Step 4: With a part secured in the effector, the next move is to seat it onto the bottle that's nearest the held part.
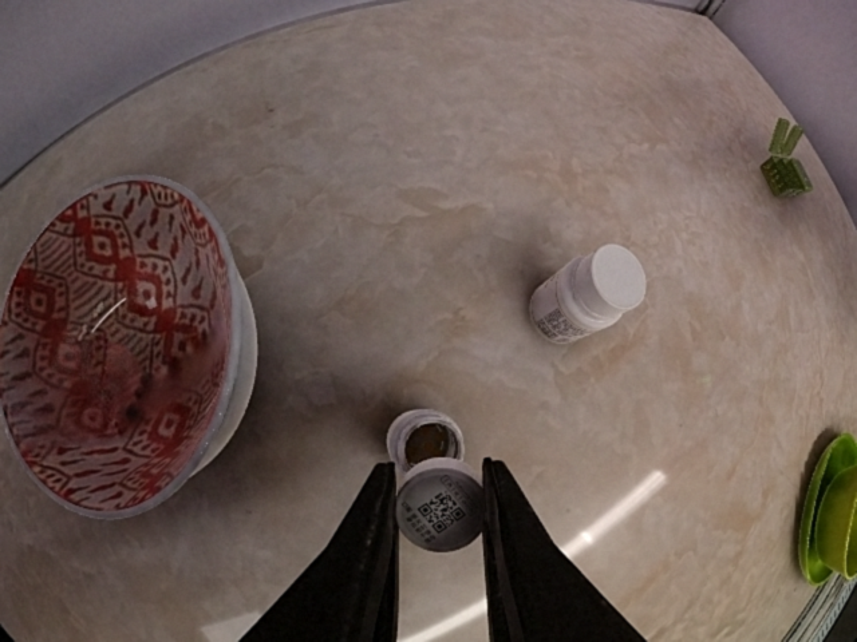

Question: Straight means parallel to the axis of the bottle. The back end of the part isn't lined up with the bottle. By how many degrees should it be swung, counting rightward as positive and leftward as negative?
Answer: +10°
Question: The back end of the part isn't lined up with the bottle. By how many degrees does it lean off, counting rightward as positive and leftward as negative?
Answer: -10°
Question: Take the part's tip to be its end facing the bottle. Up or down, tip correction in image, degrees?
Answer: Down 5°
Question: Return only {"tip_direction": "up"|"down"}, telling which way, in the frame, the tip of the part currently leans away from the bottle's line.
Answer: {"tip_direction": "up"}
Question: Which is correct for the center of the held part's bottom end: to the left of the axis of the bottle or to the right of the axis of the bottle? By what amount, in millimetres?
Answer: 0 mm
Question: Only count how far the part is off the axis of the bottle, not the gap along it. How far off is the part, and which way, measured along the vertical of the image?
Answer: 13 mm toward the bottom
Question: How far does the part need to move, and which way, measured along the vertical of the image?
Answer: 13 mm toward the top
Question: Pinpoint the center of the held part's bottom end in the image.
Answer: x=442, y=499
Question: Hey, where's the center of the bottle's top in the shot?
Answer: x=433, y=451
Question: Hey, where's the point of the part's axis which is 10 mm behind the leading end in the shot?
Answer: x=441, y=510
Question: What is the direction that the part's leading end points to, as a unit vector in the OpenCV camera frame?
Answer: [0.05, 0.15, 0.99]
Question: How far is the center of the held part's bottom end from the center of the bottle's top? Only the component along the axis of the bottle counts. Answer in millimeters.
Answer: Hard to tell when looking along the axis: about 7 to 22 mm. A side view would help.
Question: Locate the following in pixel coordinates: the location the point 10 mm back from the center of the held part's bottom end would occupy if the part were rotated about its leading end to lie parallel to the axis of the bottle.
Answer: x=448, y=507
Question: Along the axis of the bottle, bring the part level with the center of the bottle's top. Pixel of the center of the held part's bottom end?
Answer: x=432, y=487
